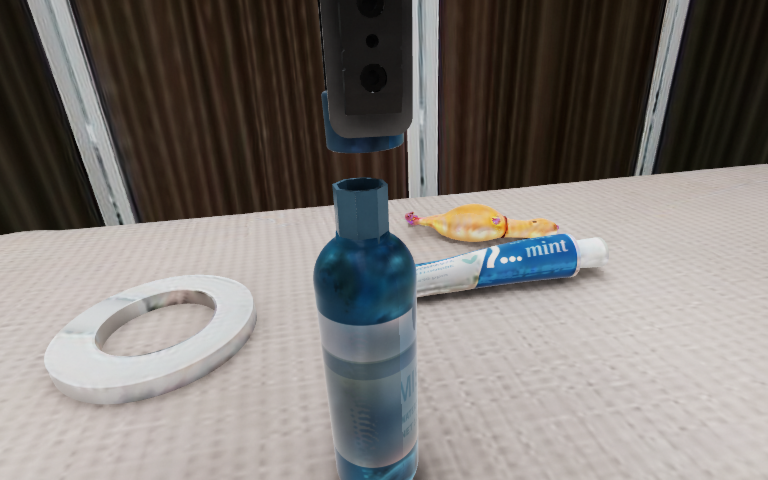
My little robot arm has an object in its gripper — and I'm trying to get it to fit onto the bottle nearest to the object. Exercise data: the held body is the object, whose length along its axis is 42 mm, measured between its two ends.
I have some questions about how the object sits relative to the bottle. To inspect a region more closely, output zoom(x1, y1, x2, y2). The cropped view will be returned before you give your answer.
zoom(290, 70, 440, 220)
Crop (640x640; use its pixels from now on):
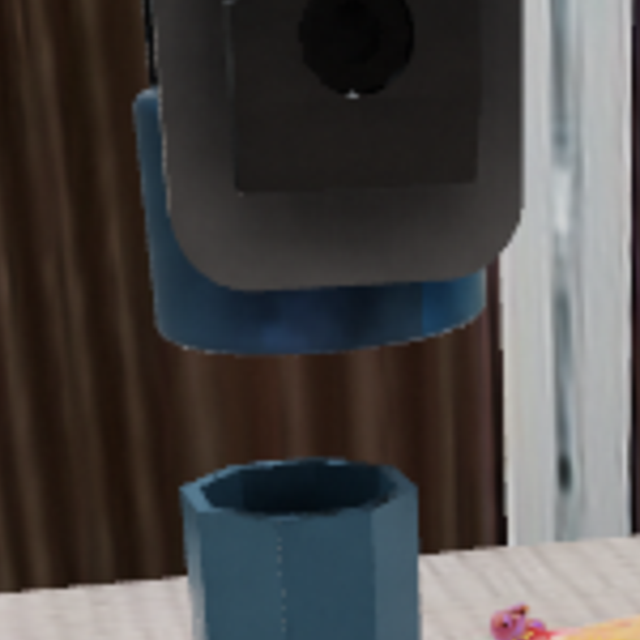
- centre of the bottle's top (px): (296, 486)
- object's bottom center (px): (322, 323)
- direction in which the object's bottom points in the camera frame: [0.05, 0.92, 0.39]
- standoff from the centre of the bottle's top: 1.4 cm
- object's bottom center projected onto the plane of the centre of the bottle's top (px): (333, 508)
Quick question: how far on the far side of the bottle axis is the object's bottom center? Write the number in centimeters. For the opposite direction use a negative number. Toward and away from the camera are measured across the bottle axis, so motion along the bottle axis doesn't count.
-0.7
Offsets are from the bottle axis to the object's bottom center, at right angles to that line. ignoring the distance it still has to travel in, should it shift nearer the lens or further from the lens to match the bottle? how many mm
further from the lens, 7 mm
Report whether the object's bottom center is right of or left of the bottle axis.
right
